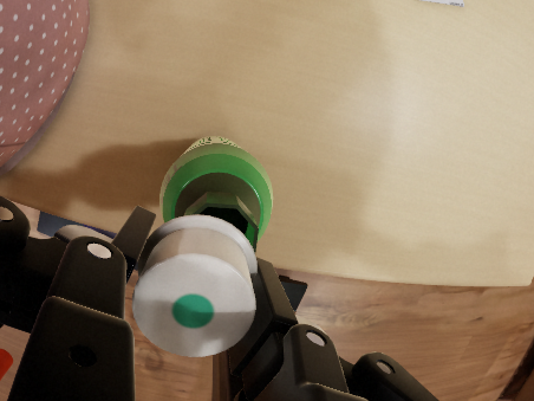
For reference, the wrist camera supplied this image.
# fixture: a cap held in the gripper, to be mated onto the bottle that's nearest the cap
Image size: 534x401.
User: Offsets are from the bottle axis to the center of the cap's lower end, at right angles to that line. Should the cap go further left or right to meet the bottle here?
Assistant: right

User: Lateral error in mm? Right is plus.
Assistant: -7.0 mm

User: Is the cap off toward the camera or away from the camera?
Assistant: away from the camera
